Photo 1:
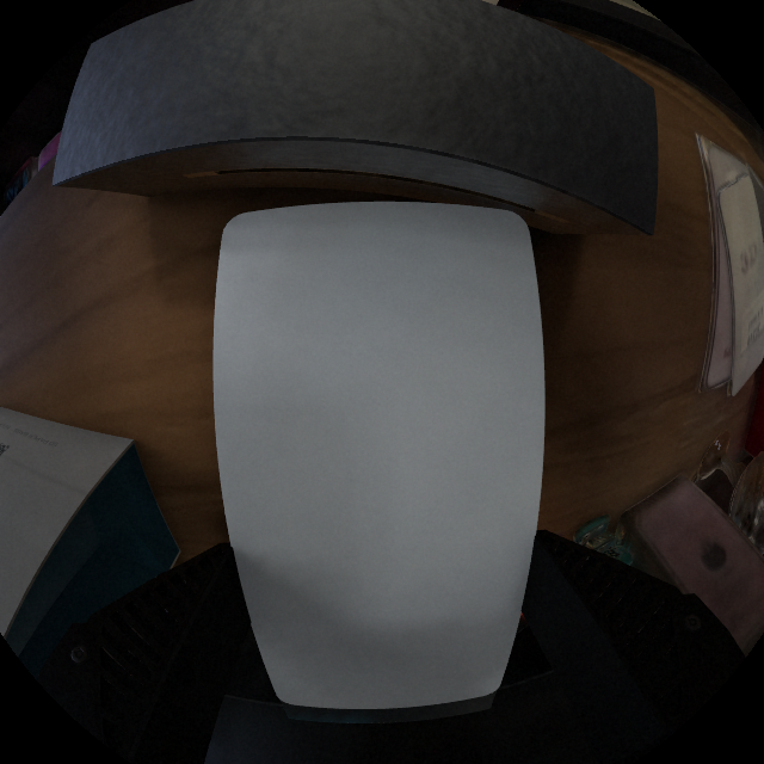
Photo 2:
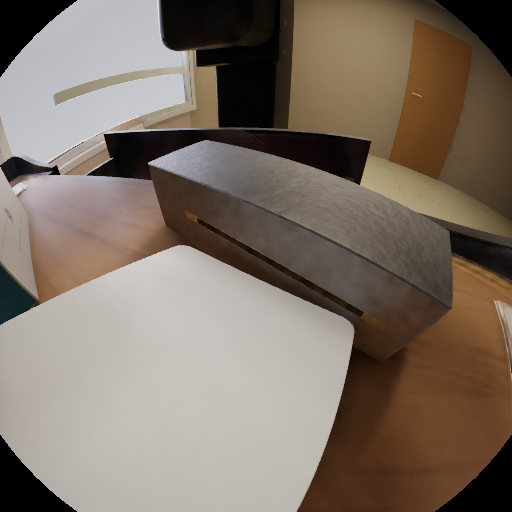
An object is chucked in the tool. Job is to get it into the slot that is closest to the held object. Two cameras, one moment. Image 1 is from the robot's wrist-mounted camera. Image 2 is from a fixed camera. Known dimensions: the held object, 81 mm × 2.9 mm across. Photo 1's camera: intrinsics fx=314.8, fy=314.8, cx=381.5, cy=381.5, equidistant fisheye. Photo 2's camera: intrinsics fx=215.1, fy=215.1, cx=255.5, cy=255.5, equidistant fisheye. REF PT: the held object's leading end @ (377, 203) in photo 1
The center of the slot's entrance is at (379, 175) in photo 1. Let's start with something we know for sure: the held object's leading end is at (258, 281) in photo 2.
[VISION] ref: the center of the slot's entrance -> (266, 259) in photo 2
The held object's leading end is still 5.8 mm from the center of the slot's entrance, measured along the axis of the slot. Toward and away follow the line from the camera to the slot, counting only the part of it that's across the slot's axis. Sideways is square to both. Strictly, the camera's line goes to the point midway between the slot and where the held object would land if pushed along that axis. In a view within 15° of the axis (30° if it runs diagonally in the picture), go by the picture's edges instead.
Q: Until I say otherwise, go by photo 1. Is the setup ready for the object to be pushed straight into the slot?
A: Not yet. Swing the object's back end 7° to the left and 23° away from the viewer, pivoting on its leading end. Shift the object 7.4 mm toward the viewer. Then guide it straight in.
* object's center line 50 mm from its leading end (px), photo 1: (381, 403)
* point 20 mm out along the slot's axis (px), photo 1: (368, 256)
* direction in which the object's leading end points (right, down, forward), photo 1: [-0.03, -1.00, 0.00]
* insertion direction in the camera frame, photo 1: [0.13, -0.91, -0.38]
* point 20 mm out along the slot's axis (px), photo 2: (231, 294)
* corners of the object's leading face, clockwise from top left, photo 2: (188, 244), (349, 318), (345, 324), (187, 250)
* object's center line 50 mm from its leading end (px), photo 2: (159, 365)
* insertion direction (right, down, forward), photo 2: [0.62, -0.57, 0.54]
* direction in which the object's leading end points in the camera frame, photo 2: [0.46, -0.30, 0.83]
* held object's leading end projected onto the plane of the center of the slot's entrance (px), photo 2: (266, 272)
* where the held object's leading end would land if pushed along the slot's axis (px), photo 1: (379, 182)

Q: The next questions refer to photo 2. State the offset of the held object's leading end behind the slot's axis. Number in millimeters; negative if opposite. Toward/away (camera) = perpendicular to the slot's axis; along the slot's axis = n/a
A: 6.5
